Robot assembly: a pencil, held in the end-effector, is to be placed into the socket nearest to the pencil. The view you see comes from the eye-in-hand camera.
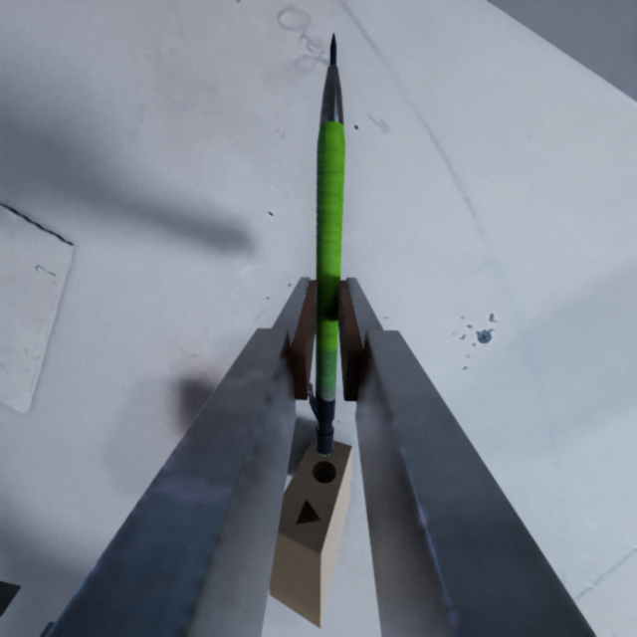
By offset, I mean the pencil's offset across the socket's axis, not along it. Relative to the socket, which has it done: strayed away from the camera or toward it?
toward
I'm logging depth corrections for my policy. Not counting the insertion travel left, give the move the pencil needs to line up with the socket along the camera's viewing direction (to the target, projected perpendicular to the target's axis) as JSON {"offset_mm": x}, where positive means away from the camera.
{"offset_mm": 6}
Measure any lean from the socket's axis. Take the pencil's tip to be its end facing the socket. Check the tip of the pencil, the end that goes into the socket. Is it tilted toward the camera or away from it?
Away from it
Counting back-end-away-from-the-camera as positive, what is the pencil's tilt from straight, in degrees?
-6 degrees
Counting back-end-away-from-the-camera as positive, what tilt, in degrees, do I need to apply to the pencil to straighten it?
6 degrees
